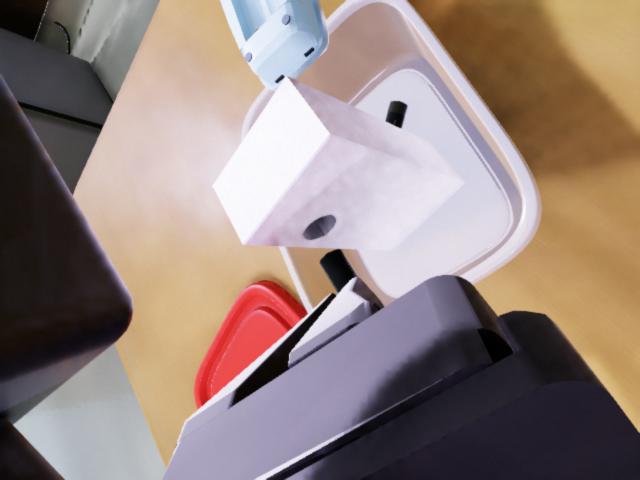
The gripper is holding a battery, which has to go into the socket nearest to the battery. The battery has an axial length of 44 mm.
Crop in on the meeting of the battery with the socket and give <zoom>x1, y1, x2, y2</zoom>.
<zoom>270, 180, 390, 300</zoom>
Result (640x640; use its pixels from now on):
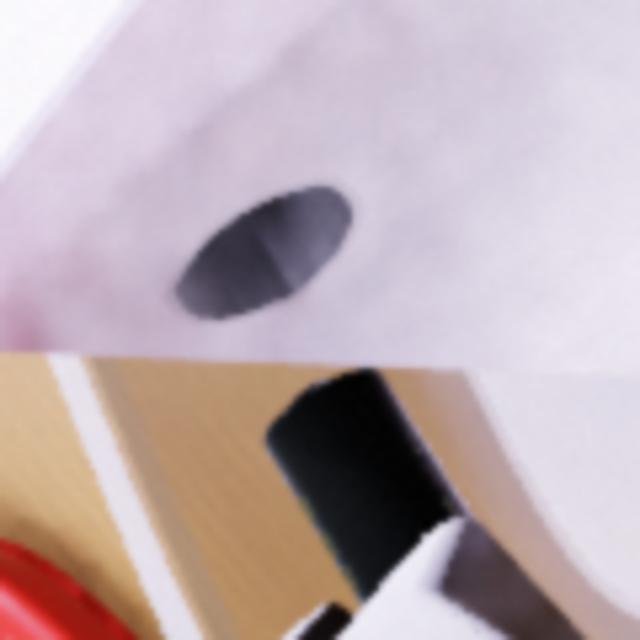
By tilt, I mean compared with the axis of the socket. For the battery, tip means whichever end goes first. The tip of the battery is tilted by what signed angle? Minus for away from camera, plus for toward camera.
+8°
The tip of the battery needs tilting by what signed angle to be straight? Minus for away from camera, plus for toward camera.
-8°
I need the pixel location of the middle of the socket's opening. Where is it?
(265, 256)
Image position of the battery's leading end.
(311, 390)
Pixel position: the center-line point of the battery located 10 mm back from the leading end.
(381, 502)
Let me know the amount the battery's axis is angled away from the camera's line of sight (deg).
73°
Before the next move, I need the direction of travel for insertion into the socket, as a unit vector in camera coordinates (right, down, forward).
[-0.48, -0.76, 0.45]
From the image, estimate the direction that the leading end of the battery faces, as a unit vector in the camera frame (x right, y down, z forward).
[-0.50, -0.80, 0.32]
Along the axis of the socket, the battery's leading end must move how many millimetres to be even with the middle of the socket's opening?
11 mm
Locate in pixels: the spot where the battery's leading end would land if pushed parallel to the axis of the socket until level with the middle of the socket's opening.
(239, 276)
